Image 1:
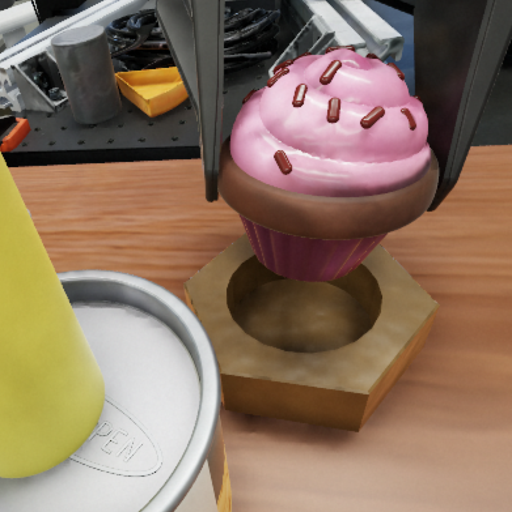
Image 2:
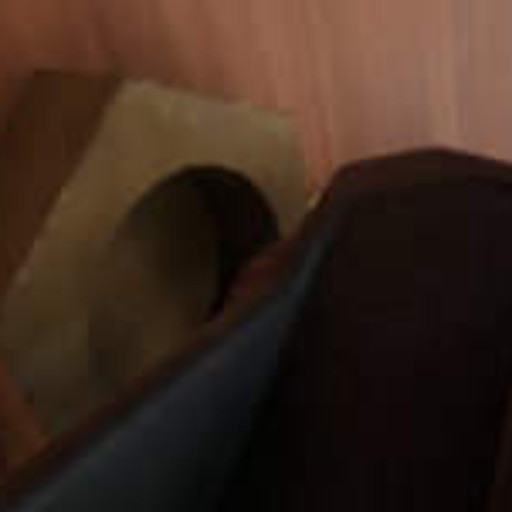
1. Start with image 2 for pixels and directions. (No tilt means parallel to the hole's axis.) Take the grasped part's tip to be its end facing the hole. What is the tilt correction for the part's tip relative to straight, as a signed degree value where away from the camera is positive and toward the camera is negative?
-7°
